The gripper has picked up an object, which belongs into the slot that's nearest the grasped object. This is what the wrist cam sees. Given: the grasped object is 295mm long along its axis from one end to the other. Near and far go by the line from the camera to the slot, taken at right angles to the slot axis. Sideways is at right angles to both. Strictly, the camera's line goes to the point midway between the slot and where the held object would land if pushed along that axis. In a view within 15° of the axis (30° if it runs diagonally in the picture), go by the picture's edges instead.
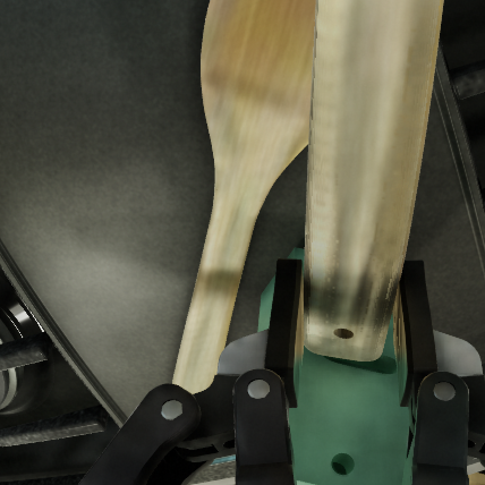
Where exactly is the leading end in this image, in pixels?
[342, 351]

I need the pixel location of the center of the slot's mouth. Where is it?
[360, 359]

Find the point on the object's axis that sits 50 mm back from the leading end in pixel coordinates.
[349, 274]

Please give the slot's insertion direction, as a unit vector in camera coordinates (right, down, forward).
[-0.21, 0.70, 0.68]

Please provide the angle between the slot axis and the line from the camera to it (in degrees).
30°

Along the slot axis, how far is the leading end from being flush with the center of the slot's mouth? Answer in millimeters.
3.9 mm

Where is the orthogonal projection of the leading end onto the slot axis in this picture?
[363, 354]

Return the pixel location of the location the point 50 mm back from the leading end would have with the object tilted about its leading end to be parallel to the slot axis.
[383, 267]

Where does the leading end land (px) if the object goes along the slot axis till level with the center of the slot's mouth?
[339, 355]

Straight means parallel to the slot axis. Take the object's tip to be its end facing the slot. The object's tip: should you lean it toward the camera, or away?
toward

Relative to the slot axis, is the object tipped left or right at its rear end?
Left

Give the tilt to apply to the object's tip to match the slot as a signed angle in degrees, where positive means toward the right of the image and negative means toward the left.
-8°
